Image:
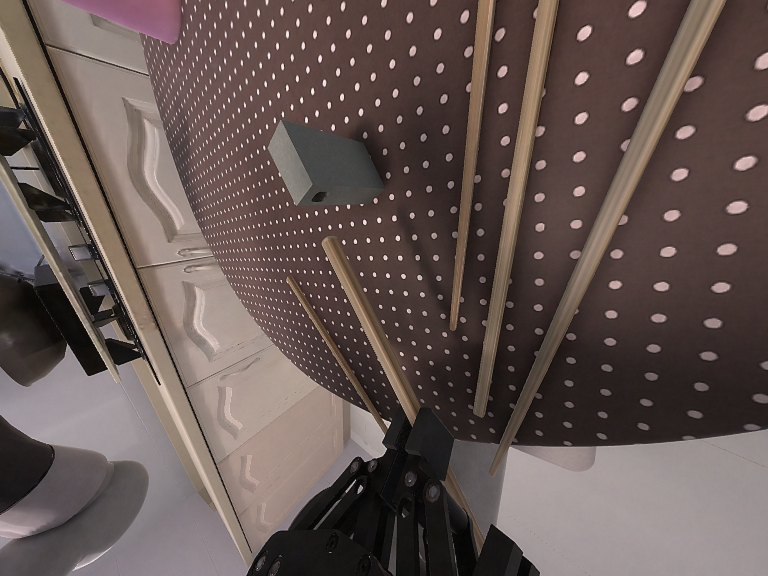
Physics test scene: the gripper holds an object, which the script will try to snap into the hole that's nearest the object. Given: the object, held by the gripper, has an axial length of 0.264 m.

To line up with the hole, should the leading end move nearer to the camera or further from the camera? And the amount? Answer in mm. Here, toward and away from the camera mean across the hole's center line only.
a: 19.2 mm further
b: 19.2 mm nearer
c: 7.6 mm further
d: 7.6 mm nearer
c
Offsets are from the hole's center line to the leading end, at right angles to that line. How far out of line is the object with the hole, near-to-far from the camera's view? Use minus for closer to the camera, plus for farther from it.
-7.6 mm
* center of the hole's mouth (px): (320, 196)
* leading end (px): (327, 237)
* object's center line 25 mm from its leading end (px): (352, 287)
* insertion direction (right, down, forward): [-0.44, -0.90, -0.01]
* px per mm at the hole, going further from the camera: 1.0
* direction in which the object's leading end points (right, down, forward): [-0.44, -0.90, 0.00]
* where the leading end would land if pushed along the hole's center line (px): (306, 194)
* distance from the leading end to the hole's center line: 9.3 mm
